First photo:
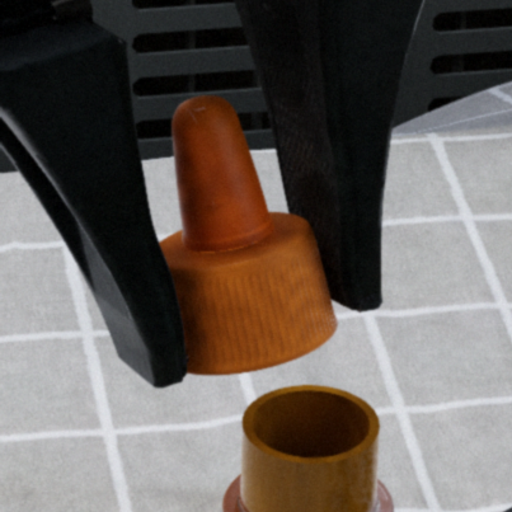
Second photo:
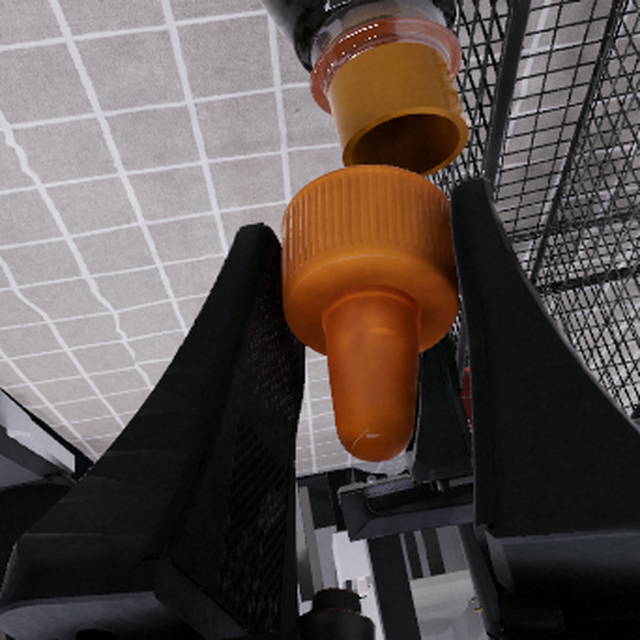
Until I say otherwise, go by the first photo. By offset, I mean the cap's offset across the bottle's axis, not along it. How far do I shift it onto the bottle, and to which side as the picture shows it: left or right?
11.2 mm to the right
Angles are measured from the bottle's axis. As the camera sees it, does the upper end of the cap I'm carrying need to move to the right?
Yes
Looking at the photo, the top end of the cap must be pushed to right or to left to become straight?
right
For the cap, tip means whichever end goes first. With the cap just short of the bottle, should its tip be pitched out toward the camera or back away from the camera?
Back away from the camera
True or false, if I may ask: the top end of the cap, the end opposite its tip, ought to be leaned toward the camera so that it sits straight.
True
